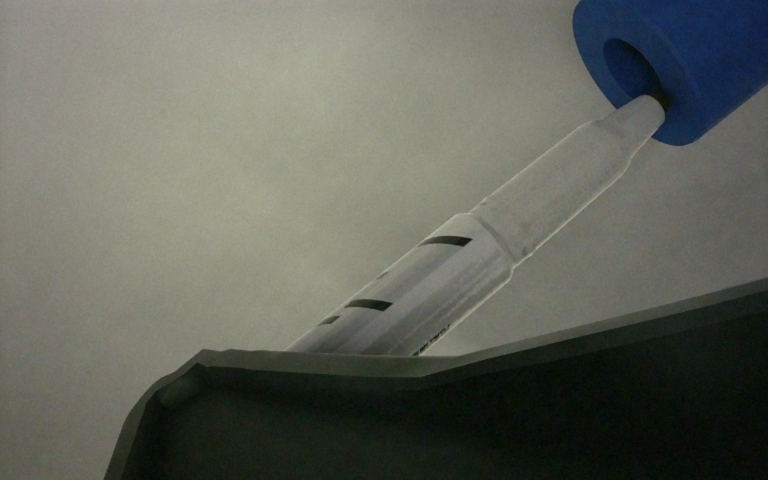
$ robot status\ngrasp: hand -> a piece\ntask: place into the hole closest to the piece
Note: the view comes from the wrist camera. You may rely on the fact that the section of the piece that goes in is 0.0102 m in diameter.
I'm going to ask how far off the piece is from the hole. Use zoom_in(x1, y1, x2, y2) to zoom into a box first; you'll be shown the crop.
zoom_in(368, 0, 768, 400)
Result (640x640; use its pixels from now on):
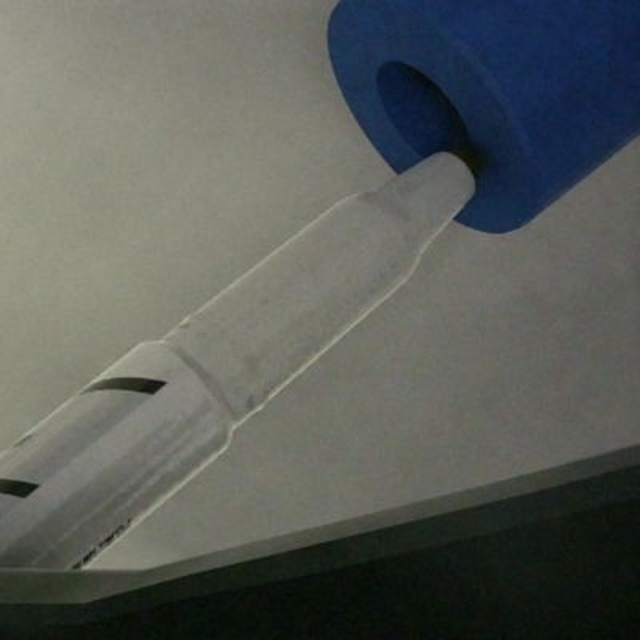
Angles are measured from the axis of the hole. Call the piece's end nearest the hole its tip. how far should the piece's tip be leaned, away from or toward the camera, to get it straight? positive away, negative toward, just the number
-8°
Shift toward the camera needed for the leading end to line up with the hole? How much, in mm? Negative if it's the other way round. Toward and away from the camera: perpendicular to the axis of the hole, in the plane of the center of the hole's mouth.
-3
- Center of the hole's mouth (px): (423, 118)
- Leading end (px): (475, 157)
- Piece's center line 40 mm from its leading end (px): (101, 462)
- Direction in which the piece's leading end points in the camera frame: [0.76, -0.60, 0.23]
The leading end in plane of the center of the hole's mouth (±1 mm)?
Yes
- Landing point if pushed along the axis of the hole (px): (476, 156)
